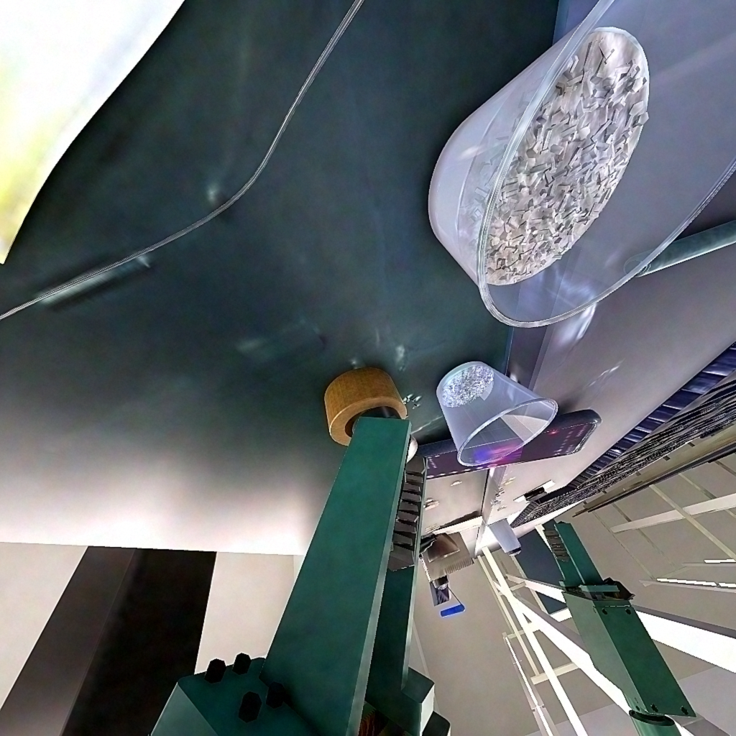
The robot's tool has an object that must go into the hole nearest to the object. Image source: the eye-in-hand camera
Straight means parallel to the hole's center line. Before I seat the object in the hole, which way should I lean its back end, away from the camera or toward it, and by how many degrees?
Away from the camera, by 5 degrees.
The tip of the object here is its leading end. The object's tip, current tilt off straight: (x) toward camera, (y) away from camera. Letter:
y
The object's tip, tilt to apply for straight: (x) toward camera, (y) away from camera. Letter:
x
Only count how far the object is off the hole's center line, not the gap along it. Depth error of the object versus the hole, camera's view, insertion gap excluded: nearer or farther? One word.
nearer
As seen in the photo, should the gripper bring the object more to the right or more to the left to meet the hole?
It should bring it more to the left.
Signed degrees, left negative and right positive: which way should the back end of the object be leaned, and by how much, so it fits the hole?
-3°
